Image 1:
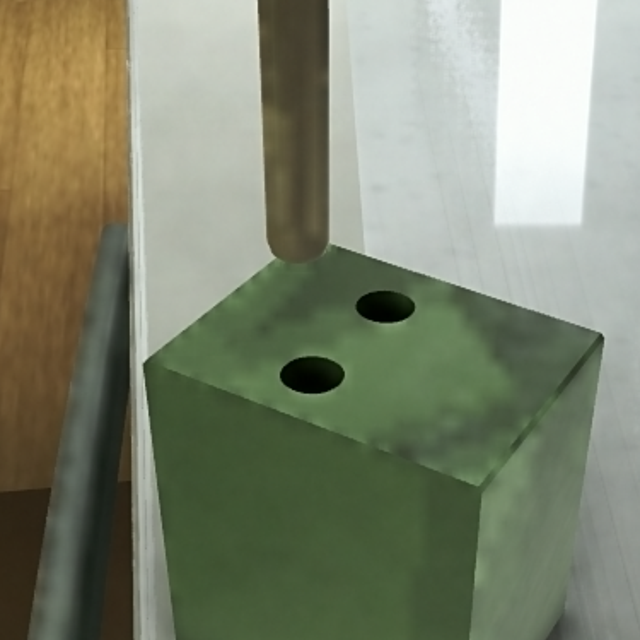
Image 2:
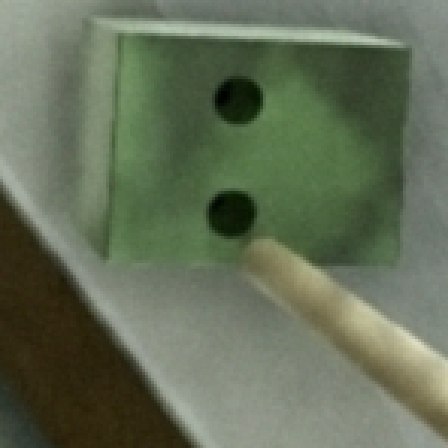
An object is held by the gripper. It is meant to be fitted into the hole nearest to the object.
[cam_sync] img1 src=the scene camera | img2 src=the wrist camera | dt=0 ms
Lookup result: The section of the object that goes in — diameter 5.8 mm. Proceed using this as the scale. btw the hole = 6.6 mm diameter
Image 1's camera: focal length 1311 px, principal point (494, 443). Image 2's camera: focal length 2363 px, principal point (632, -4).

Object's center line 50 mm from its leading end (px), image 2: (349, 322)
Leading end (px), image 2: (261, 259)

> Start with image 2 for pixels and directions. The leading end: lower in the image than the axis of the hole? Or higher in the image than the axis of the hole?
Lower

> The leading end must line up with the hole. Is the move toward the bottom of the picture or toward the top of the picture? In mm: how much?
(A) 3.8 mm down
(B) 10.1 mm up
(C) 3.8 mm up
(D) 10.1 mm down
C
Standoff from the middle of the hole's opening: 16.8 mm
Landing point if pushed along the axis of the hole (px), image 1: (302, 396)
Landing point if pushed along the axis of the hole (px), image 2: (238, 241)
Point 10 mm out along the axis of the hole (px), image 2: (244, 223)
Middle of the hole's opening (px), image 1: (312, 374)
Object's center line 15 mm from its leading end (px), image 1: (296, 102)
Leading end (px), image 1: (298, 253)
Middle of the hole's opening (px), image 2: (231, 213)
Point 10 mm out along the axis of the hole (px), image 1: (310, 293)

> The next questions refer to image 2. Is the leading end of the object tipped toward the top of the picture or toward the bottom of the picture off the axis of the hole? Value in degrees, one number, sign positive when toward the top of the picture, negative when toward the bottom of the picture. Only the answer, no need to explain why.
0
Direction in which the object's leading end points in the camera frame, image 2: [-0.34, -0.03, 0.94]

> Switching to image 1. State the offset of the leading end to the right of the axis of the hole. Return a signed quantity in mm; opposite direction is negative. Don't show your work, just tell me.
-1.1

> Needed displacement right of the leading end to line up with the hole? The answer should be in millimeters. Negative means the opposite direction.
+1.1
